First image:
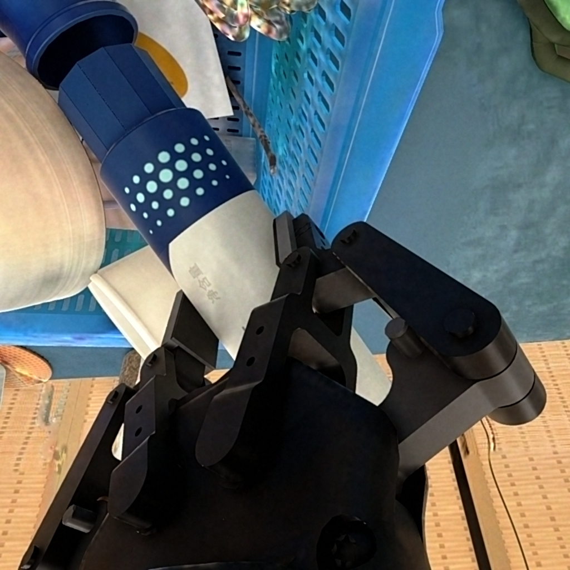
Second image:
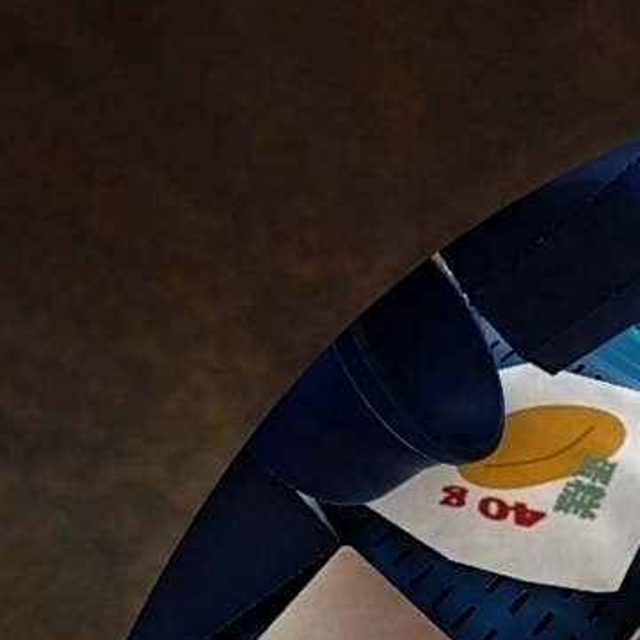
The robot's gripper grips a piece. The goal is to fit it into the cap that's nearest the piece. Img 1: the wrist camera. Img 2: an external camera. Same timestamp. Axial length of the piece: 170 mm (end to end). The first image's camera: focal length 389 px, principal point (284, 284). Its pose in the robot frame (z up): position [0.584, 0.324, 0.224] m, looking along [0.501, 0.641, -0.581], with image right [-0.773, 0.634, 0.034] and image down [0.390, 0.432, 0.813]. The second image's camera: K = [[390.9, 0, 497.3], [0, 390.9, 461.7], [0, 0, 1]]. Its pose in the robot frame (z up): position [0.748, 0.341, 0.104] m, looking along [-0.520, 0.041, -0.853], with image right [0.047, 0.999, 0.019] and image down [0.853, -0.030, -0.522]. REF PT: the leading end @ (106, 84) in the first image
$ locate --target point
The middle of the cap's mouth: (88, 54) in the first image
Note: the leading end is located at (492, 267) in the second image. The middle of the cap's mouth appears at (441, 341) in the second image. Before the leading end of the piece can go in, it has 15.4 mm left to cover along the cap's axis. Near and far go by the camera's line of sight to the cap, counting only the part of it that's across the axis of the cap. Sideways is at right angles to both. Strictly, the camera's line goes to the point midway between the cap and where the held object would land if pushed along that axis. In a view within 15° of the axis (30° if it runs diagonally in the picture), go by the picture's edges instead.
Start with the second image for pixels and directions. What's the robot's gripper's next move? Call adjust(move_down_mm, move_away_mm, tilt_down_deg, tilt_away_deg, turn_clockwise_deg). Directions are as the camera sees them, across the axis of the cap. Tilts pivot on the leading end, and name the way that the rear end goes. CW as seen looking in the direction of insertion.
adjust(6.2, 0.4, 8, -1, 0)
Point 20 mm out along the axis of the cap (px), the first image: (119, 98)
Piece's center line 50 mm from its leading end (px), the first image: (181, 187)
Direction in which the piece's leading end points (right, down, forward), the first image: [-0.58, -0.81, -0.08]
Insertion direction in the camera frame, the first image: [-0.55, -0.81, -0.22]
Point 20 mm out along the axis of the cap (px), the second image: (534, 288)
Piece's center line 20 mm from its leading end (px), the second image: (600, 174)
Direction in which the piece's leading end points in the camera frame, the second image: [-0.78, 0.43, 0.46]
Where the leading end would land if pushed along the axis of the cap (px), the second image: (422, 311)
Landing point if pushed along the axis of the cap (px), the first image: (81, 48)
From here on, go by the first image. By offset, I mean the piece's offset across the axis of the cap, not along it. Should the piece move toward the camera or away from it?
away
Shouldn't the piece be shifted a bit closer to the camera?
No
